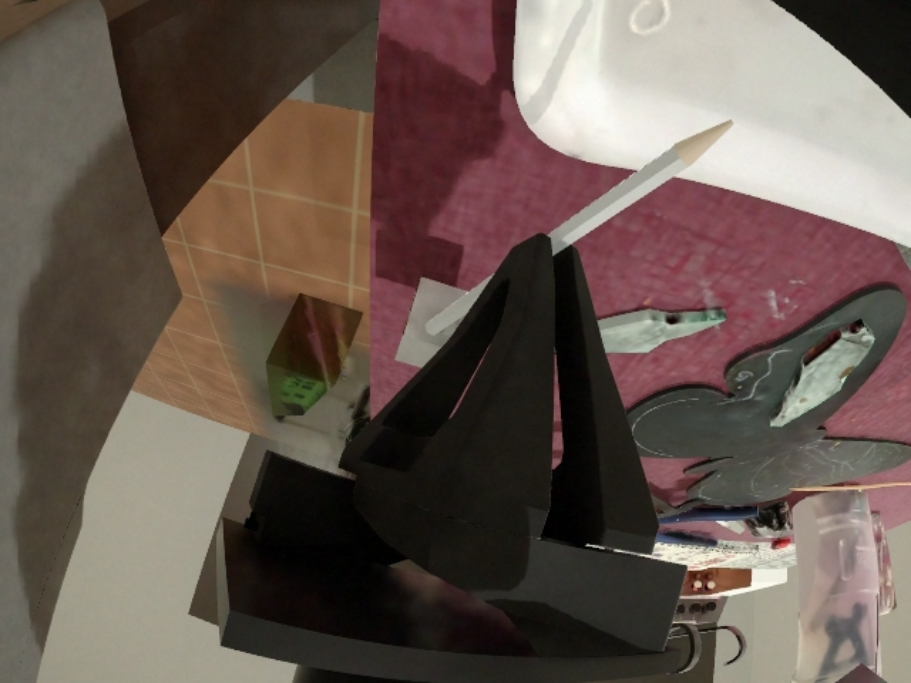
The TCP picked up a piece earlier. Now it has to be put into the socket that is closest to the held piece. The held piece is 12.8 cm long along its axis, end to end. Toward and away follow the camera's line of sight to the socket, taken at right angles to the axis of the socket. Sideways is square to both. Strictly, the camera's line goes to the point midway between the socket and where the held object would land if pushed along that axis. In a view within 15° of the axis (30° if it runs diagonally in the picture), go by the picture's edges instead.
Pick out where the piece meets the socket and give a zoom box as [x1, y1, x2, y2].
[350, 250, 500, 400]
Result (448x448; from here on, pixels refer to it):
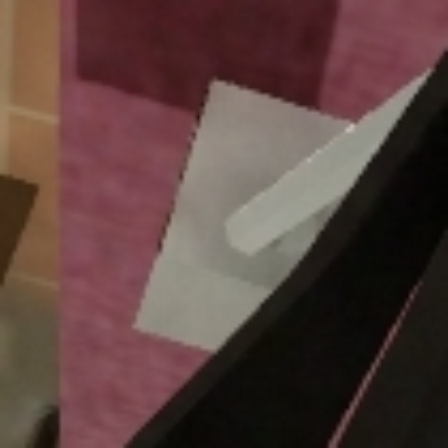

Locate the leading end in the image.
(245, 232)

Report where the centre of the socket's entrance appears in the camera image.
(281, 218)

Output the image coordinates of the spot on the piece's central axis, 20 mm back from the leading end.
(326, 175)

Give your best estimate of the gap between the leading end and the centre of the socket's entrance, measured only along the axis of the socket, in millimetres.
8 mm

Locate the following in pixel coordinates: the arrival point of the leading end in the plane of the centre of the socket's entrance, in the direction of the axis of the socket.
(235, 252)

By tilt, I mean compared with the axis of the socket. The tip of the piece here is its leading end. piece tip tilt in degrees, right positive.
-16

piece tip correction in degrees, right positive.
16

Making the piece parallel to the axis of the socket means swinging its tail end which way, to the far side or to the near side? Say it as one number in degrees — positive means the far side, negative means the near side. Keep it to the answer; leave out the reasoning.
-9

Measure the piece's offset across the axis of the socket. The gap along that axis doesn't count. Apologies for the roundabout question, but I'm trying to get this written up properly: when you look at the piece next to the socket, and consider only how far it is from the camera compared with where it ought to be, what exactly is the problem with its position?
It's too close to the camera

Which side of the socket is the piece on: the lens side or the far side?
the lens side
